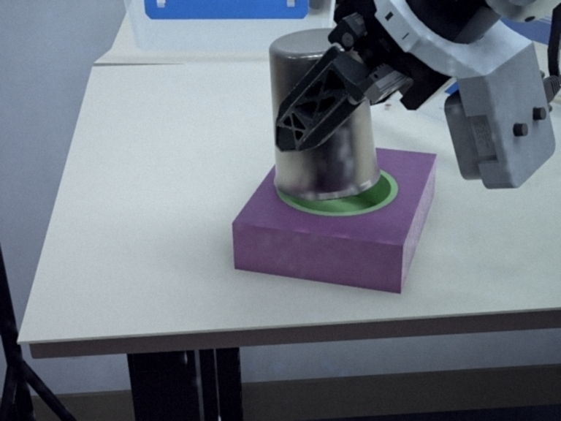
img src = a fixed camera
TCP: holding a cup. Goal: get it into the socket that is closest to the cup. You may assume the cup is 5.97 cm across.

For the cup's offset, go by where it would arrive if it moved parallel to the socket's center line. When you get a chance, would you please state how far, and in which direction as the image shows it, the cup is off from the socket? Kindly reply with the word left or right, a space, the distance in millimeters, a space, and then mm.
left 5.5 mm
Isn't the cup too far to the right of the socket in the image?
No
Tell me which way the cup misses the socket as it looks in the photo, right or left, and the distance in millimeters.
Left, 5.5 millimeters
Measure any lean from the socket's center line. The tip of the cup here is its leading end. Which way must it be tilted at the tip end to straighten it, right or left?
left
